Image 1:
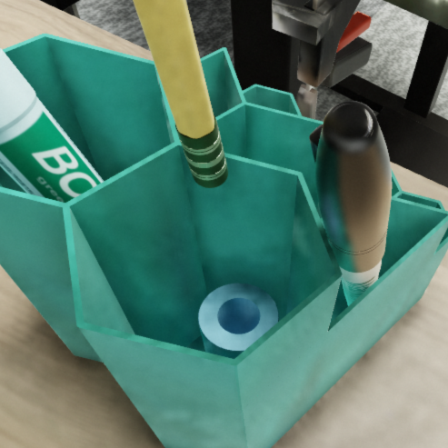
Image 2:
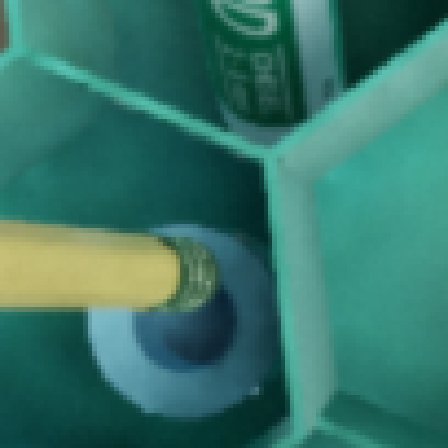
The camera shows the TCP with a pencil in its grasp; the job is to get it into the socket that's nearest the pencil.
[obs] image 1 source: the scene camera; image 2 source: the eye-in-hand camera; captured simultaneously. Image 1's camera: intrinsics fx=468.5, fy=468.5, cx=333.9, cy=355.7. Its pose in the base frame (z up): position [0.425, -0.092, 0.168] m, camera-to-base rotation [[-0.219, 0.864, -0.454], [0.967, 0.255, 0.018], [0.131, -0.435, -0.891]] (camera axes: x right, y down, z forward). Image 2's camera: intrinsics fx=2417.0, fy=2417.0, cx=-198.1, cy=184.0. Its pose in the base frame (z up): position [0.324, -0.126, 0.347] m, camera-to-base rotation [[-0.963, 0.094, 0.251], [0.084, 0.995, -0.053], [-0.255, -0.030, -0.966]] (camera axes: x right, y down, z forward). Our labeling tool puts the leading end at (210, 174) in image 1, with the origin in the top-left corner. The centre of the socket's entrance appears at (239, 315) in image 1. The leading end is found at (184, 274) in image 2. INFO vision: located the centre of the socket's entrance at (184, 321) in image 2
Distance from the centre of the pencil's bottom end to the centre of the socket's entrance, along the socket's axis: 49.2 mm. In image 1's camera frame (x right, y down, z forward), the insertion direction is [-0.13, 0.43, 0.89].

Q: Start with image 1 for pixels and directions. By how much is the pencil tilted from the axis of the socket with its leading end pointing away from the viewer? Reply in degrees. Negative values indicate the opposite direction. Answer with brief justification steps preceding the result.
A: If it were straight, the pencil would be seen about 47° from end-on
It's seen about 39° from end-on
Its rear end leans 47 - 39 = 8° toward the viewer, so its leading end points away from the viewer
=> 8

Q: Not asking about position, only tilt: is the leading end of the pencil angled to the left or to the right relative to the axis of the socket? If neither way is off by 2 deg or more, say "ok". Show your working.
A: Leading end at (210, 174)
30 mm back along its center line: (174, 49)
If it were straight, that would be at (191, 31)
The difference has a component of 19.3 px to the left
At about 6.42 px/mm, that's 19.3 / 6.42 = 3.0 mm
Its rear end leans asin(3.0 / 30) = 6° that way, so its leading end points to the right
=> Right

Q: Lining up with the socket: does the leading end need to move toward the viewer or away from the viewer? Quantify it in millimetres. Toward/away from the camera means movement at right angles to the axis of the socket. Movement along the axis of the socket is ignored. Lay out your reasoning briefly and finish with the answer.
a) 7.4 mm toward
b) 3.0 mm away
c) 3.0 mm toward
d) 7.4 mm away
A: Leading end at (210, 174), socket at (239, 315)
Gap along the axis ≈ 49.2 mm
Pushed straight in, it lands at (227, 296)
Its miss has a component of 20.3 px away from the viewer
Scale that way ≈ 2.74 px/mm
Offset = 20.3 / 2.74 = 7.4 mm
=> a

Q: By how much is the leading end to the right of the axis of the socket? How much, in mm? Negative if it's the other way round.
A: -3.0
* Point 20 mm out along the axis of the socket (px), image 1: (235, 277)
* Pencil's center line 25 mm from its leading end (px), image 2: (114, 270)
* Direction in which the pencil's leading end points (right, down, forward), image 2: [0.41, 0.05, 0.91]
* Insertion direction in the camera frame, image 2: [0.26, 0.03, 0.97]
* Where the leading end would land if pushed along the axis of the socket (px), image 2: (224, 272)

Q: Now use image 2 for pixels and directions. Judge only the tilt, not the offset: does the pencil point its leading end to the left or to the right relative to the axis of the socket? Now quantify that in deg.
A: 10 deg right
